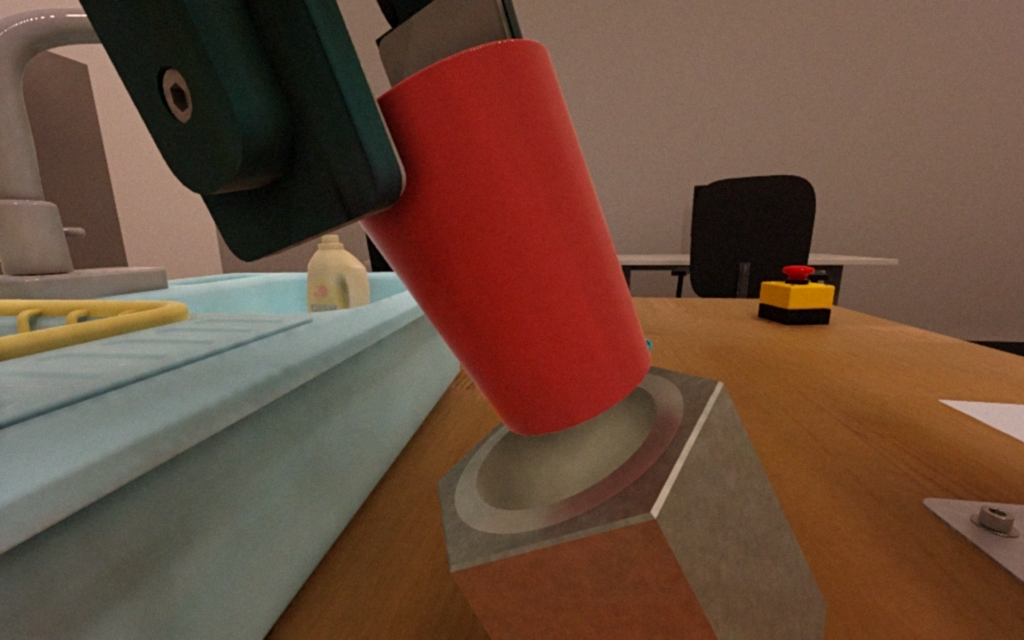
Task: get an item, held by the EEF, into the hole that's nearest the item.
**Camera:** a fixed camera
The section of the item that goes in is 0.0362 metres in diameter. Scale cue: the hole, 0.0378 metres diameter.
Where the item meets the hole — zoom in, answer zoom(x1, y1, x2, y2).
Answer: zoom(350, 10, 920, 580)
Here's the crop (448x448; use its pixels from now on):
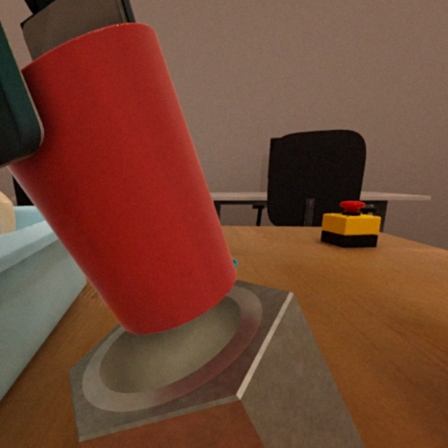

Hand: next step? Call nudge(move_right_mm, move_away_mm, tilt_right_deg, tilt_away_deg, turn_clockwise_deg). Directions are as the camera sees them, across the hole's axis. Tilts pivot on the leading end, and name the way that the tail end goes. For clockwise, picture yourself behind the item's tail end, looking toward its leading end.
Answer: nudge(-6.9, -1.5, 0, 3, 0)

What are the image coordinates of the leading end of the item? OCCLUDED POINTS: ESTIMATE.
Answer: [176, 294]

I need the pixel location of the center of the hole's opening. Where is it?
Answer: [166, 335]

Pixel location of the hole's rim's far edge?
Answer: [155, 310]

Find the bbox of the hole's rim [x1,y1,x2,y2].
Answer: [99, 294, 240, 393]

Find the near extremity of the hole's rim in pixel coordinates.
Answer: [183, 377]

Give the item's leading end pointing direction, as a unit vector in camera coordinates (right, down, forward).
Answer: [0.46, 0.87, 0.18]

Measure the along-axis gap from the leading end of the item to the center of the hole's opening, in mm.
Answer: 7.6

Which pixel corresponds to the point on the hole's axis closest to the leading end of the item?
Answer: [152, 309]

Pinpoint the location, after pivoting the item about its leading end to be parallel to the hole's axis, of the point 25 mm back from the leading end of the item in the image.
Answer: [129, 205]

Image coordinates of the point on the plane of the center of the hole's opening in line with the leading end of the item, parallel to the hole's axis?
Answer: [189, 320]

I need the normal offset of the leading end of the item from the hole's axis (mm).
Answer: 7.0
